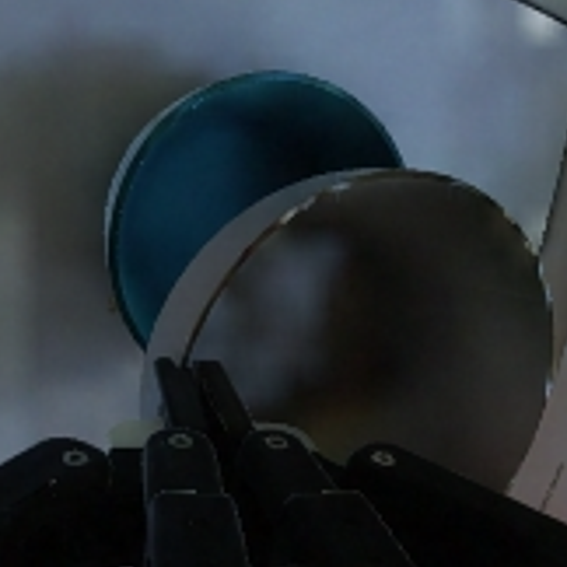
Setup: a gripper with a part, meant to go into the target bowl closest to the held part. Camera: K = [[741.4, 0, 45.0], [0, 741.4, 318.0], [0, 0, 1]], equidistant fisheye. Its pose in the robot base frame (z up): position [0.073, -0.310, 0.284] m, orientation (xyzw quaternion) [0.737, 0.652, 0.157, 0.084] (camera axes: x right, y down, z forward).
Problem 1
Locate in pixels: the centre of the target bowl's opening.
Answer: (275, 243)
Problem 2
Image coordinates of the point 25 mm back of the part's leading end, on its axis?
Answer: (325, 362)
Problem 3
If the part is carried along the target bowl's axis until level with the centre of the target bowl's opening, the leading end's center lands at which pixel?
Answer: (255, 308)
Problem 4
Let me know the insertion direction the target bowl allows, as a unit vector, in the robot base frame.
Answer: [0.00, 0.00, -1.00]
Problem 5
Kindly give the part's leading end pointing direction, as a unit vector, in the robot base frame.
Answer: [0.07, -0.01, -1.00]
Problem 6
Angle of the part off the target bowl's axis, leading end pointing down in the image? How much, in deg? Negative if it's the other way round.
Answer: +4
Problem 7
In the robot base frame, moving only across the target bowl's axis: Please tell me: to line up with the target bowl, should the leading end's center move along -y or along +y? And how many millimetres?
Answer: 7.7 mm +y
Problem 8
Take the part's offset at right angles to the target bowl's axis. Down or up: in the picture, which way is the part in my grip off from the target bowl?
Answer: down
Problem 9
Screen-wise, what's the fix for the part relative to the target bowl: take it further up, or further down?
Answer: Take it further up on the screen.
